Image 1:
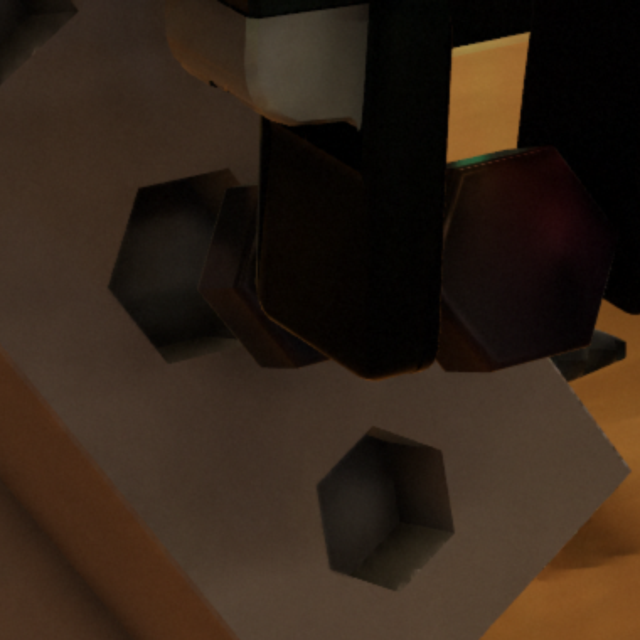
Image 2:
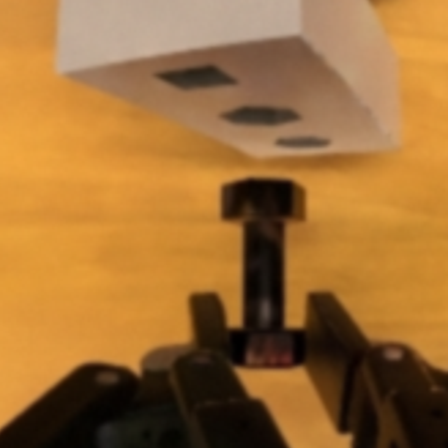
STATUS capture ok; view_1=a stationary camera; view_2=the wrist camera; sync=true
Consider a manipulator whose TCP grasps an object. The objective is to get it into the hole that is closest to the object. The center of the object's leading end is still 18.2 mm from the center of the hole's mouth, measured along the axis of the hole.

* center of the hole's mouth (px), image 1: [198, 265]
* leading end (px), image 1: [282, 267]
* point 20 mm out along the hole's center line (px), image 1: [285, 272]
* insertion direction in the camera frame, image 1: [-0.47, -0.06, 0.88]
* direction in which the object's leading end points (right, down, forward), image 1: [-0.45, -0.01, 0.89]
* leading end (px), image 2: [264, 183]
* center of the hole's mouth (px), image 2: [260, 116]
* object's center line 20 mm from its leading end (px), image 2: [264, 258]
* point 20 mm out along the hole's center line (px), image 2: [261, 189]
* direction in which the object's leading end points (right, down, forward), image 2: [0.01, -1.00, 0.02]
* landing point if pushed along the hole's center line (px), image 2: [263, 116]
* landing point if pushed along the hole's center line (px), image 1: [203, 262]
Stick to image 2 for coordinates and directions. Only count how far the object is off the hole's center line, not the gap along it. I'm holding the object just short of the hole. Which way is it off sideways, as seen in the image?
Right.
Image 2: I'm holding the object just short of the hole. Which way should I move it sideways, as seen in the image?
Left.
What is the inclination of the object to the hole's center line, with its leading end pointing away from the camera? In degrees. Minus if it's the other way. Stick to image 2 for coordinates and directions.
3
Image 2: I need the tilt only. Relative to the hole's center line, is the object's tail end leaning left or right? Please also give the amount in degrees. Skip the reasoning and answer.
0°
